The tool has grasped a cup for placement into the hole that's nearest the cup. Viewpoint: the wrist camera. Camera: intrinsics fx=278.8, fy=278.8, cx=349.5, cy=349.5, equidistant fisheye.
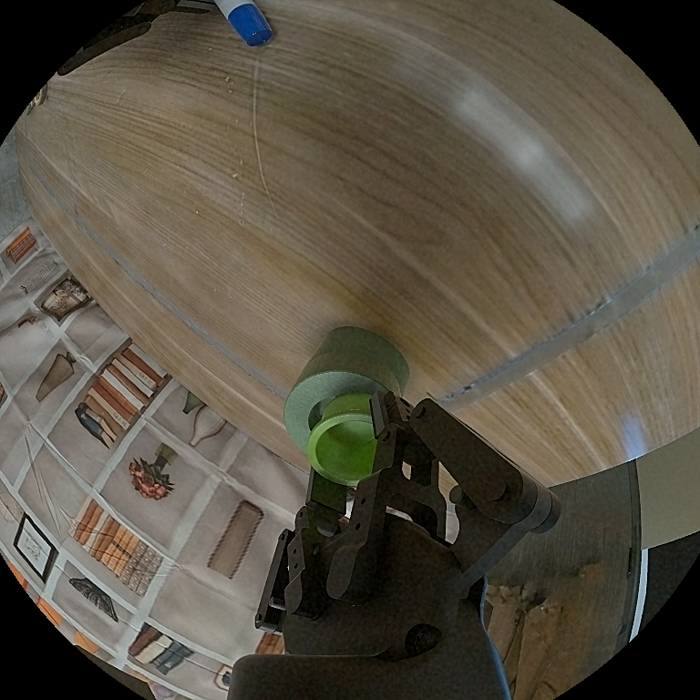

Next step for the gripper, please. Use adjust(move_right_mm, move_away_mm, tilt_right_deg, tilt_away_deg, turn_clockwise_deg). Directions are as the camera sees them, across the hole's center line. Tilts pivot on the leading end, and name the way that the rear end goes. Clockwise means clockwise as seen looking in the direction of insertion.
adjust(-7.3, 10.6, -4, 4, 0)

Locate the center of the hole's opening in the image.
x=342, y=425

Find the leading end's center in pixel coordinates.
x=354, y=418

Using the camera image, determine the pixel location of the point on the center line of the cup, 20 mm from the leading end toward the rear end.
x=354, y=437

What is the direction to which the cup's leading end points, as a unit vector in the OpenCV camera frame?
[0.01, -0.32, 0.95]

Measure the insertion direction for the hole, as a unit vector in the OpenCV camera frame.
[0.09, -0.37, 0.92]

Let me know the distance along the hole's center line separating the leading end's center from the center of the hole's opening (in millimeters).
5

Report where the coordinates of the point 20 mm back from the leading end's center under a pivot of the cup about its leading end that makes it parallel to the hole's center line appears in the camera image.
x=351, y=438

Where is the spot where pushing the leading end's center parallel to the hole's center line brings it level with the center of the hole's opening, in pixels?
x=355, y=414
